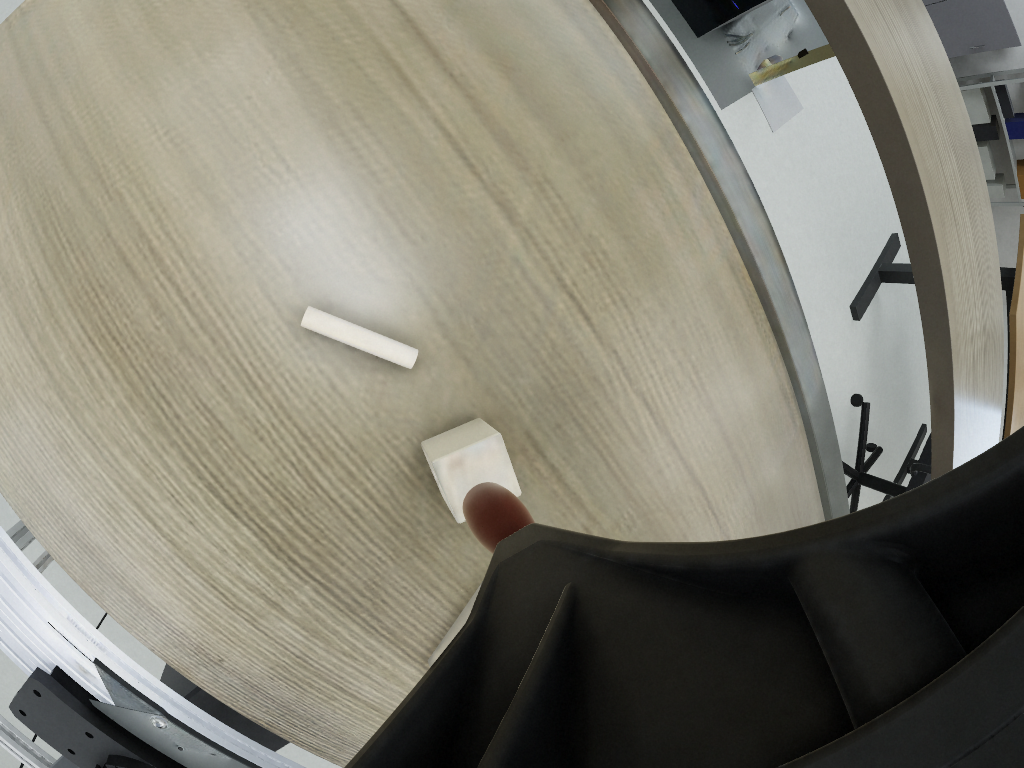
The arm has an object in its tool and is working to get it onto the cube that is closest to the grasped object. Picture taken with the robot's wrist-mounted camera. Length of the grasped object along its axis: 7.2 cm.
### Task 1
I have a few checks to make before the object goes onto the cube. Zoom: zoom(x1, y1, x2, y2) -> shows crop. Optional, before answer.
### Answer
zoom(370, 390, 560, 580)
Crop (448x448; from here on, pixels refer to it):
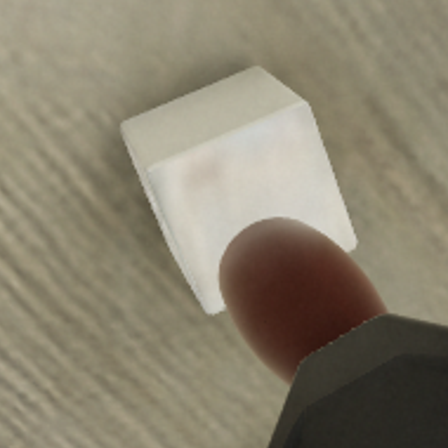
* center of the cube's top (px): [258, 213]
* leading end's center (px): [274, 271]
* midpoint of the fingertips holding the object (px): [409, 389]
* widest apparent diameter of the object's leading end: 118 px
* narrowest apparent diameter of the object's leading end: 108 px
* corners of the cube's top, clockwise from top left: [146, 173], [310, 101], [361, 249], [209, 320]
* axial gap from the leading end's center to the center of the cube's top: 17.8 mm
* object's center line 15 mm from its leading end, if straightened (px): [307, 314]
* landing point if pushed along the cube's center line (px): [242, 228]

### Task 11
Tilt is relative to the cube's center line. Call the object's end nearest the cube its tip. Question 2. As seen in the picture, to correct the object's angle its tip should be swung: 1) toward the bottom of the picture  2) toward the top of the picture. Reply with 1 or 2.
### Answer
2

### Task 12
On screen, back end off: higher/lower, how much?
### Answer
Higher, 6°

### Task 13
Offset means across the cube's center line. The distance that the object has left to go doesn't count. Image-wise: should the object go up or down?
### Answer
Up

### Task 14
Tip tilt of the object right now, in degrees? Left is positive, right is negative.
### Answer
-3°

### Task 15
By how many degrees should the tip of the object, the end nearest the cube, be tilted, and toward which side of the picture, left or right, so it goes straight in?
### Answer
3° to the left
